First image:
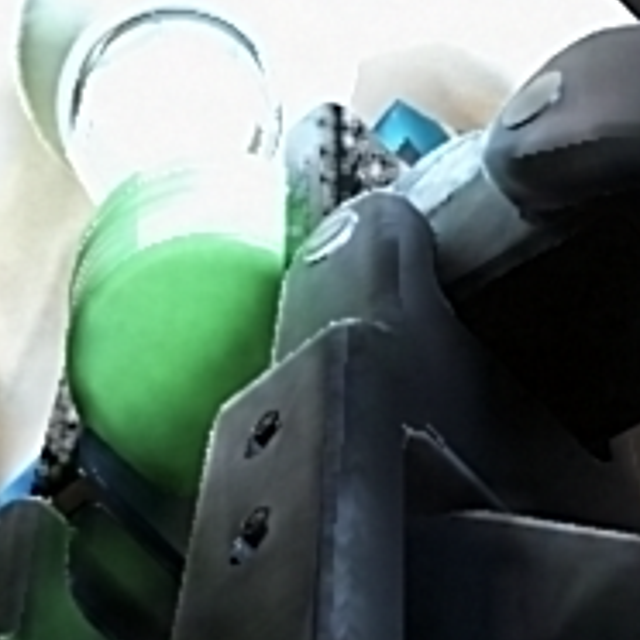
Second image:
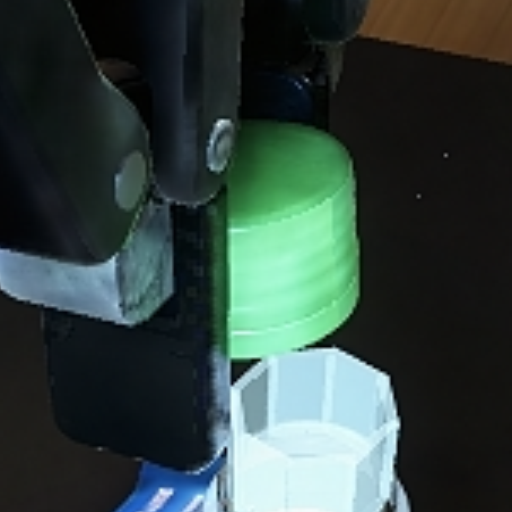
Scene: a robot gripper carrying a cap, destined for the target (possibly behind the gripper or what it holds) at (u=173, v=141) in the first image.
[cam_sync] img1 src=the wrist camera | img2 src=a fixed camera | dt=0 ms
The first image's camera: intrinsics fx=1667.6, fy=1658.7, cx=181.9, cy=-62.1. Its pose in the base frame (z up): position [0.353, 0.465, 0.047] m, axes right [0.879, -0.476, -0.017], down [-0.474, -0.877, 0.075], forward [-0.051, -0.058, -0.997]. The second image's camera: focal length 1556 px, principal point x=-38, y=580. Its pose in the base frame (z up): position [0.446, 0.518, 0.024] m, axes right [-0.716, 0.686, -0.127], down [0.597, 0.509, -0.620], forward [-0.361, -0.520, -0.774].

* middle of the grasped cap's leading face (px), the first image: x=212, y=278
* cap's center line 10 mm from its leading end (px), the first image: x=213, y=330
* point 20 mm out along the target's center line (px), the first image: x=167, y=187
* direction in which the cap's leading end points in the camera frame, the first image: [0.01, -0.25, 0.97]
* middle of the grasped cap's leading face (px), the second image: x=248, y=298
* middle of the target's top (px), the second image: x=312, y=406
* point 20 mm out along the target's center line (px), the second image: x=320, y=278
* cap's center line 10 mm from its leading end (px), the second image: x=242, y=224
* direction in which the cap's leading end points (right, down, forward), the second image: [0.18, 0.74, 0.65]
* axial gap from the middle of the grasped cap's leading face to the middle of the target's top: 9.4 mm
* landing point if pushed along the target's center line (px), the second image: x=247, y=355
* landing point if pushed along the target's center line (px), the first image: x=212, y=252
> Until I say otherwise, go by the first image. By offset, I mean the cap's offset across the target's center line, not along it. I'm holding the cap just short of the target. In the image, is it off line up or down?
down
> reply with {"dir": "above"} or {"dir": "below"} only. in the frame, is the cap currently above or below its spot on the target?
{"dir": "below"}
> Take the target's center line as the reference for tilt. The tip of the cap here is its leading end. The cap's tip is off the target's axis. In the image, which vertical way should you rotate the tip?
Down
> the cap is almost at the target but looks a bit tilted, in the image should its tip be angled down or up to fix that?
its tip should be angled down.
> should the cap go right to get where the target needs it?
no
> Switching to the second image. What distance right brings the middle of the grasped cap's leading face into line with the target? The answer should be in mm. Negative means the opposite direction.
8.1
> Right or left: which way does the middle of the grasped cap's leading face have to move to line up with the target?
right
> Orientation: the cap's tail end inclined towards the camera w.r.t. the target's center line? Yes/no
no
